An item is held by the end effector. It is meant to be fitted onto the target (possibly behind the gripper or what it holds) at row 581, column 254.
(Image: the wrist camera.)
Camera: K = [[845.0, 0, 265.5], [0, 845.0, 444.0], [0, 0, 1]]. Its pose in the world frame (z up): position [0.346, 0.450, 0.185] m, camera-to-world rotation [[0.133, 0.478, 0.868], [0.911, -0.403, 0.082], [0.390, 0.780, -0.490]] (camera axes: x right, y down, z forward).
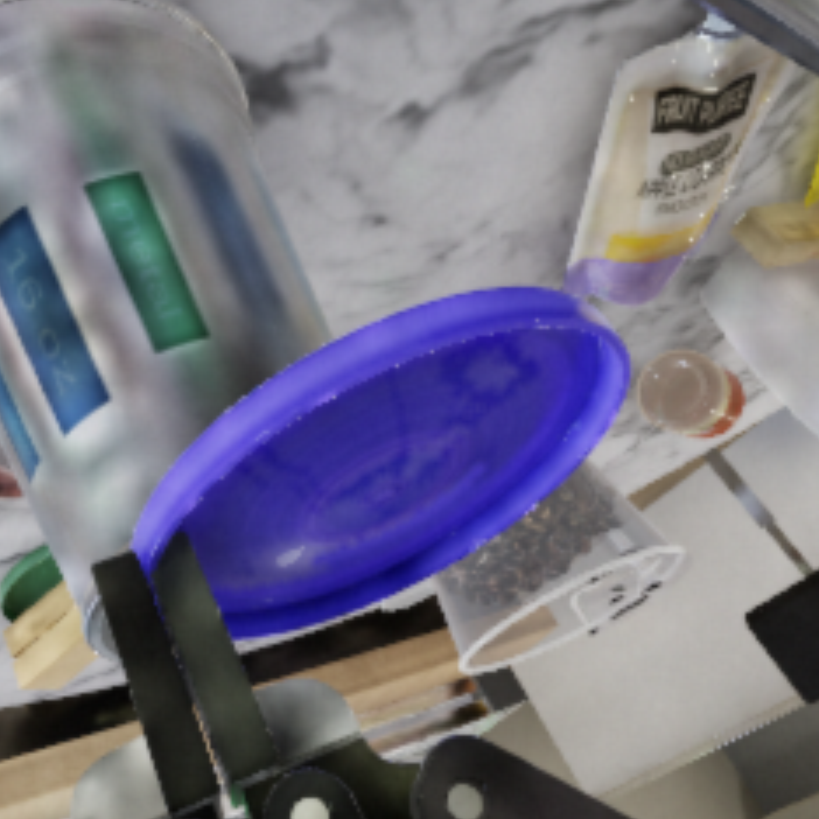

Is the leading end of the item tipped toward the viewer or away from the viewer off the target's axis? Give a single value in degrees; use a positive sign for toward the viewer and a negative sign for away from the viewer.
-0.3
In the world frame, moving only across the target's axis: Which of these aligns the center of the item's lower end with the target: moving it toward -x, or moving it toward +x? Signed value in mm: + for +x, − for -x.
22.6
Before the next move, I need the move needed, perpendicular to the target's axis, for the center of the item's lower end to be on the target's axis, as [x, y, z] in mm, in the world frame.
[22.6, -25.9, 0.0]
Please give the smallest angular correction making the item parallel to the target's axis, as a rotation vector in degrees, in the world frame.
[0, 0, 0]
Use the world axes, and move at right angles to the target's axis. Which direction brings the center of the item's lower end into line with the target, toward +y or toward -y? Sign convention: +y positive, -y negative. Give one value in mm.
-25.9
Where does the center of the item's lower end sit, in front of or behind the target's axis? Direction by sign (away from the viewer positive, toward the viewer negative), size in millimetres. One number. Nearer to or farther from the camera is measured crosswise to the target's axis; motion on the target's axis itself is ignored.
-20.0
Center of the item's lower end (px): [374, 477]
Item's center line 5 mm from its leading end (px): [388, 500]
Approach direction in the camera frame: [-0.39, -0.78, 0.49]
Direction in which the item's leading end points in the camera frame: [-0.39, -0.78, 0.49]
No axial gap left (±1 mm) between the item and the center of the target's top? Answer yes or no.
Yes
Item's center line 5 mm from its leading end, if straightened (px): [388, 500]
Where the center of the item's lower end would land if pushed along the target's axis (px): [372, 473]
